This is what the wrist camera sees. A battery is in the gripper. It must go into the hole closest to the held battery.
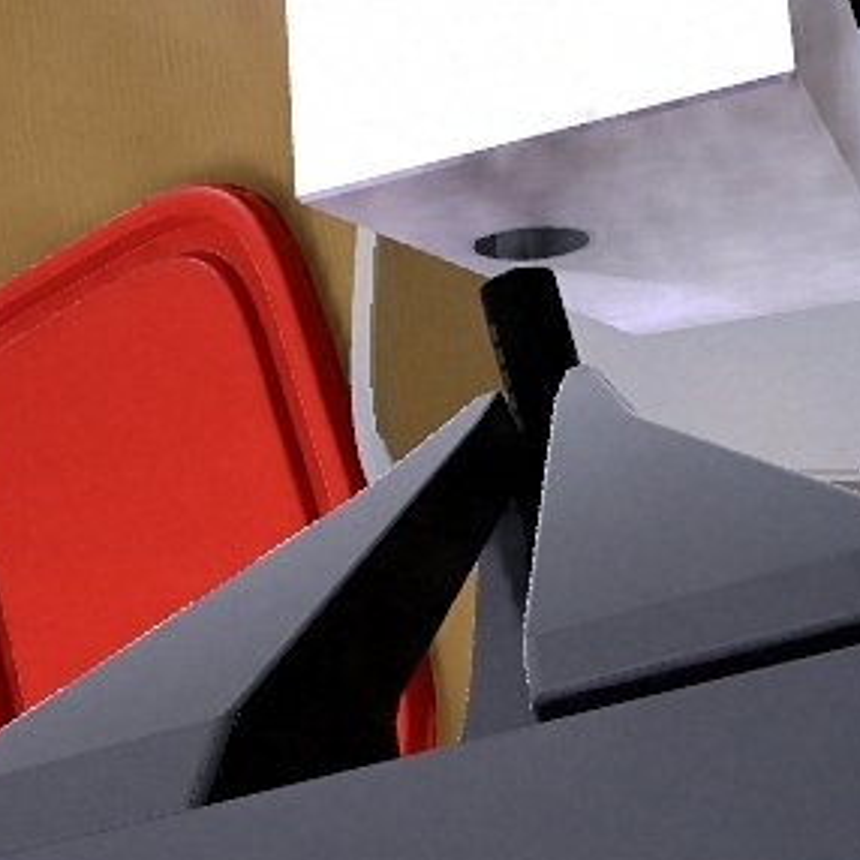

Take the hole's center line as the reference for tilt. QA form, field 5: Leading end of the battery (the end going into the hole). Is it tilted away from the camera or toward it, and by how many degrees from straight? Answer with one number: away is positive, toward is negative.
5°

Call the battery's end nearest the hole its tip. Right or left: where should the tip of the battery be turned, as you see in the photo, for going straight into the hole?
right

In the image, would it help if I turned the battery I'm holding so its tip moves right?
Yes

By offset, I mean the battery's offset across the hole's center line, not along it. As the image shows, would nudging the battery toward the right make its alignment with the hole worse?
No

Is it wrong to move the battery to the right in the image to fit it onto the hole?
No

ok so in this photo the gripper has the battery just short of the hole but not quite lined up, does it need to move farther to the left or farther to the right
farther to the right
